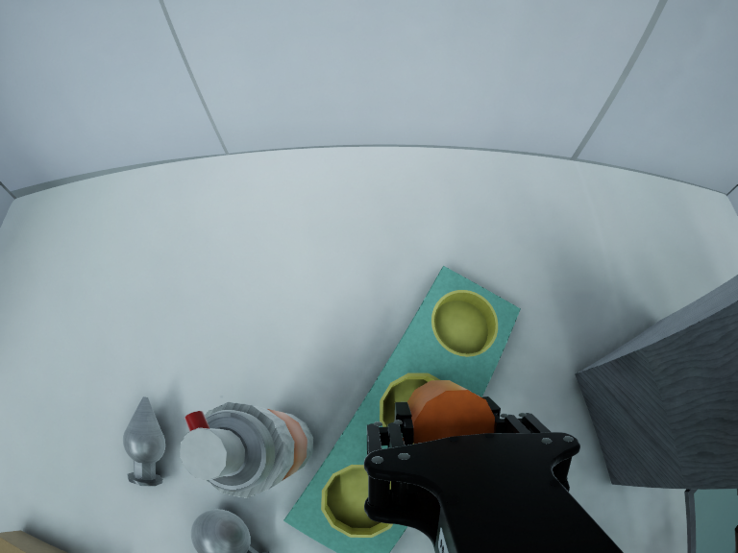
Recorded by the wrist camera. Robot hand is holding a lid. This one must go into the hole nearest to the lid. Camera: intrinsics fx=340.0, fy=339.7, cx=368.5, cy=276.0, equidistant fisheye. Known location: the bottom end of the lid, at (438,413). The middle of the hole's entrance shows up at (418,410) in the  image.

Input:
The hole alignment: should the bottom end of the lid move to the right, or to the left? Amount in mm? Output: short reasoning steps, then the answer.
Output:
Leading end at (438,413), hole at (418,410)
Gap along the axis ≈ 11.8 mm
Pushed straight in, it lands at (434,414)
Its miss has a component of 16.0 px to the right
Scale that way ≈ 1.53 px/mm
Offset = 16.0 / 1.53 = 10.5 mm
Final answer: Left, 10.5 mm

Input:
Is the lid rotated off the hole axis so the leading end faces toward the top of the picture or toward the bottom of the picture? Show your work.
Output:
Leading end at (438,413)
30 mm back along its center line: (450,425)
If it were straight, that would be at (451,410)
The difference has a component of 14.8 px toward the bottom of the picture
At about 1.85 px/mm, that's 14.8 / 1.85 = 8.0 mm
Its rear end leans asin(8.0 / 30) = 15° that way, so its leading end points toward the top of the picture
Final answer: Up

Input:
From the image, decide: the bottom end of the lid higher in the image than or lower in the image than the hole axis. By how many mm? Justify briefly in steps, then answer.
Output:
Leading end at (438,413), hole at (418,410)
Gap along the axis ≈ 11.8 mm
Pushed straight in, it lands at (434,414)
Its miss has a component of 4.7 px toward the bottom of the picture
Scale that way ≈ 1.52 px/mm
Offset = 4.7 / 1.52 = 3.1 mm
Final answer: Lower, 3.1 mm

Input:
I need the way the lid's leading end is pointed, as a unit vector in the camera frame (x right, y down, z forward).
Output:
[-0.01, 0.17, 0.99]

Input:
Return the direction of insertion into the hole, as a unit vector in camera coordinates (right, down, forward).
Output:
[-0.03, 0.43, 0.90]
